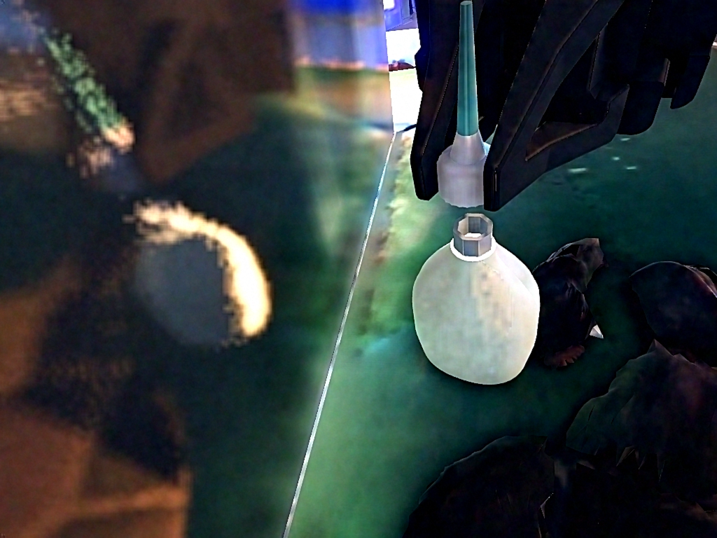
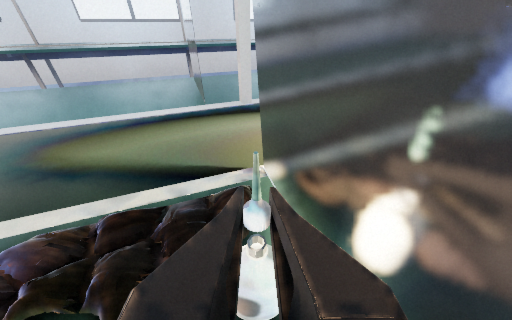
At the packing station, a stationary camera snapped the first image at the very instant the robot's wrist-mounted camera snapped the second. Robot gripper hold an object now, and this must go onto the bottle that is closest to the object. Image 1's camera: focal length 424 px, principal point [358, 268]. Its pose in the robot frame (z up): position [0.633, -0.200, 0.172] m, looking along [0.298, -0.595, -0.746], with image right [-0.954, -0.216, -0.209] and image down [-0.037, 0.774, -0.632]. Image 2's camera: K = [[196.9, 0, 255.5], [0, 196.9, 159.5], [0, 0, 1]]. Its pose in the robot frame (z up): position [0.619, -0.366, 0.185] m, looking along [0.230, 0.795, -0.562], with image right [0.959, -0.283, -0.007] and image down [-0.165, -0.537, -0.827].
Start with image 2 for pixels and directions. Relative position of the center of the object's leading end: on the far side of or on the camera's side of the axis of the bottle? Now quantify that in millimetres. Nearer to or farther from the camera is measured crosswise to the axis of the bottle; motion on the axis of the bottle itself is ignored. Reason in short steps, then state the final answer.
Image 2: leading end at [256, 220], bottle at [256, 242]
Image 1: leading end at [468, 188], bottle at [472, 226]
Let g be the gap along the axis, d the offset away from image 2's camera, and s the offset to the right in image 2
s ≈ 0.2 mm
In image 2 it looks 11.8 mm out along the axis: 0.55 g + 0.84 d = 11.8
In image 1 it looks 10.5 mm out along the axis: 0.7 g - 0.67 d + 0.24 s = 10.5
Solving: g = 17.4 mm, d = 2.6 mm
Answer: far side, 2.6 mm
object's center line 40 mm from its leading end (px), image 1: [466, 38]
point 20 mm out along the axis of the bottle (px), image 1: [472, 175]
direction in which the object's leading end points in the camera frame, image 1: [0.20, 0.63, 0.75]
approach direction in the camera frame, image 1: [0.21, 0.63, 0.75]
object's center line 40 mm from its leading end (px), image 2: [255, 164]
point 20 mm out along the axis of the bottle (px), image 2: [256, 221]
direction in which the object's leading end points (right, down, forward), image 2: [0.01, 0.83, 0.56]
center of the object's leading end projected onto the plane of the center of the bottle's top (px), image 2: [257, 238]
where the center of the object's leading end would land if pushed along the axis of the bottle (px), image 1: [469, 232]
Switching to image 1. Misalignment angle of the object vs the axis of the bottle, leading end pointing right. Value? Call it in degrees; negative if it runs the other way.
0
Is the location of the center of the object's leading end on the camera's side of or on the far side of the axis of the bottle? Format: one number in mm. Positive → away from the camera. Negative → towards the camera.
-2.4
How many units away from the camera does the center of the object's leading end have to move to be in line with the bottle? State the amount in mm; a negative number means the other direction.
2.4
